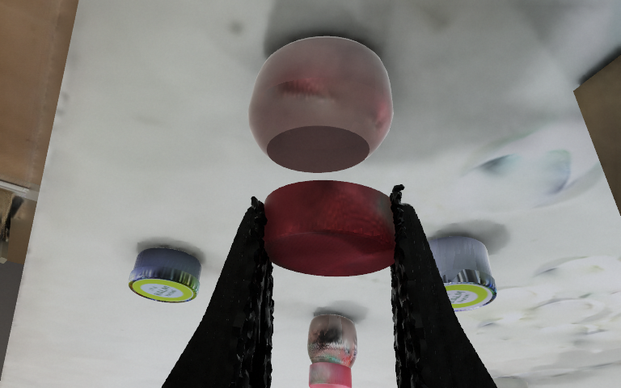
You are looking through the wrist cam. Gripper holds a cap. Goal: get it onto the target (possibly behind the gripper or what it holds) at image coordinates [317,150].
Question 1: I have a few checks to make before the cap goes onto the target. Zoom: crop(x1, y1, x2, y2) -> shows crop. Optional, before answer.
crop(200, 50, 460, 310)
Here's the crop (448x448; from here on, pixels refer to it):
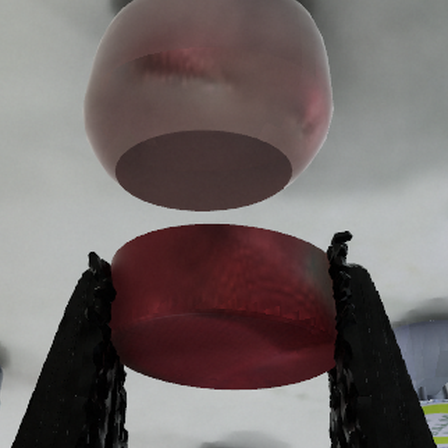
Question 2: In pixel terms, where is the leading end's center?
[223, 273]
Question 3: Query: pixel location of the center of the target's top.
[203, 173]
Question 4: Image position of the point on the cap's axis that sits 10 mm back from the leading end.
[222, 333]
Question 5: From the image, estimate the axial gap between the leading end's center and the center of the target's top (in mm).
15.0 mm
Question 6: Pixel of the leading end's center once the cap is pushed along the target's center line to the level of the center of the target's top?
[225, 195]
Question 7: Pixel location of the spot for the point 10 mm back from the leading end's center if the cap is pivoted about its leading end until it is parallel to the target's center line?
[222, 331]
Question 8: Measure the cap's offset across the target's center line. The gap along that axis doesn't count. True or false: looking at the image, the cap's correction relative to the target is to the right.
False
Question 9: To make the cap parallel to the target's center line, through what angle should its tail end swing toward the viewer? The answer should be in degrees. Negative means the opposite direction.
+4.1
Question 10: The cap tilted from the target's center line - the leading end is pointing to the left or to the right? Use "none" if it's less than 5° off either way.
none
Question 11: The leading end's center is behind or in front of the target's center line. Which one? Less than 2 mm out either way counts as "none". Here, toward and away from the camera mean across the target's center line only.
Behind
